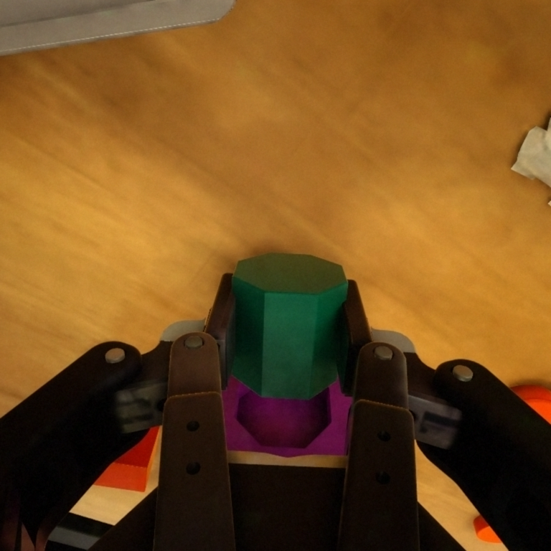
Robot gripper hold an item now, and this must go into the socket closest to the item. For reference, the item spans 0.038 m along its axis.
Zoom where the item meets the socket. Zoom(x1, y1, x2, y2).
zoom(130, 190, 440, 500)
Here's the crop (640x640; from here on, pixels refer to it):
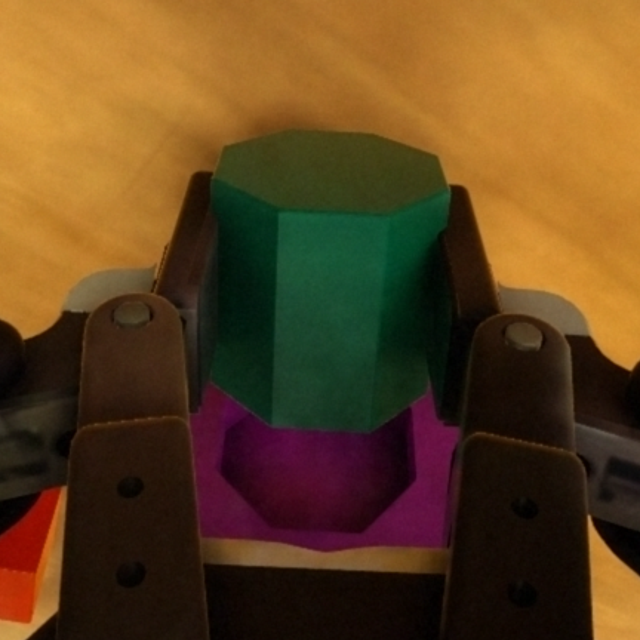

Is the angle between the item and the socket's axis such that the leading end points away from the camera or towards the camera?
towards

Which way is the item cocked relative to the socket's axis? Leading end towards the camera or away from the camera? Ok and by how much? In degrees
16 degrees towards

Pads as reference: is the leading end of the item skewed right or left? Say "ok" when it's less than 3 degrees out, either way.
ok

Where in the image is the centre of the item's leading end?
x=321, y=364

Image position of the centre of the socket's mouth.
x=318, y=438

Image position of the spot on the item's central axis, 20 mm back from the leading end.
x=326, y=264

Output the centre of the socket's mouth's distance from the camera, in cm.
17.0 cm

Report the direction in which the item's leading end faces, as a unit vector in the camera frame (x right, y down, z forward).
[-0.04, 0.93, 0.36]

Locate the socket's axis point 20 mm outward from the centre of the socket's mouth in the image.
x=323, y=371

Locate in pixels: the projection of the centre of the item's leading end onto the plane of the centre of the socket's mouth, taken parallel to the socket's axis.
x=316, y=435
